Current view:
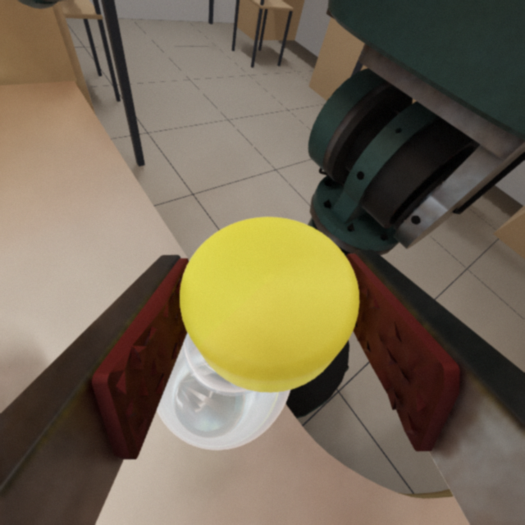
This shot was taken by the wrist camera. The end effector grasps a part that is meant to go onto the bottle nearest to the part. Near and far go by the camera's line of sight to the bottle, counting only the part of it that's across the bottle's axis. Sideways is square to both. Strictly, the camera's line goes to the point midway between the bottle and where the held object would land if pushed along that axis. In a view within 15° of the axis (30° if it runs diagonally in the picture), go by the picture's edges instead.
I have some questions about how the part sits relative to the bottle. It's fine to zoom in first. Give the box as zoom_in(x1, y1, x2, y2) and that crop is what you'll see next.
zoom_in(130, 250, 400, 520)
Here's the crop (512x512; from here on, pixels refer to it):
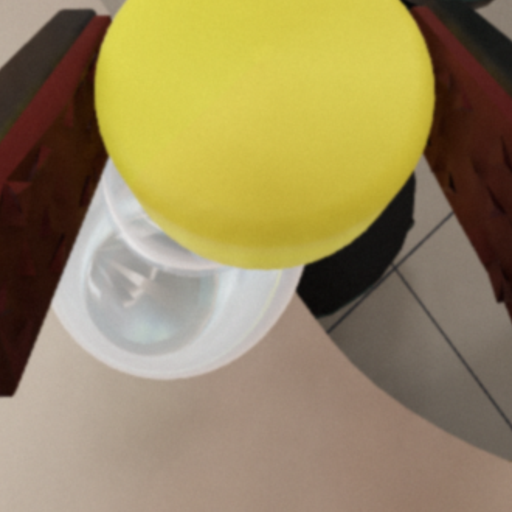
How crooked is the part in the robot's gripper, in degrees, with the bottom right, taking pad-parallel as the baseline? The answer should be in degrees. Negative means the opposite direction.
-0.7
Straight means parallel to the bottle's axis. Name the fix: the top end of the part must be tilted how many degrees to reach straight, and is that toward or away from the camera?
5.7 degrees away from the camera
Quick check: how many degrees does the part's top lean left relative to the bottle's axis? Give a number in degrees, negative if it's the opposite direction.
10.9
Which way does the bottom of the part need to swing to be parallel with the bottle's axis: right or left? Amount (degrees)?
10.9° left
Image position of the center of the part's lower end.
(262, 114)
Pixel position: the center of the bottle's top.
(211, 138)
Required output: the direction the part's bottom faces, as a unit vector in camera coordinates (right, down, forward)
[0.00, 0.54, 0.84]
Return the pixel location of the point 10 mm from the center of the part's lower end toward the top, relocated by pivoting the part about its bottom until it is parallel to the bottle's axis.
(279, 83)
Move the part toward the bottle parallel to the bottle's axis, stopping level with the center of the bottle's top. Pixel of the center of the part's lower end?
(239, 152)
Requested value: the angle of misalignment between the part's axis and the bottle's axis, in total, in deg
12.3
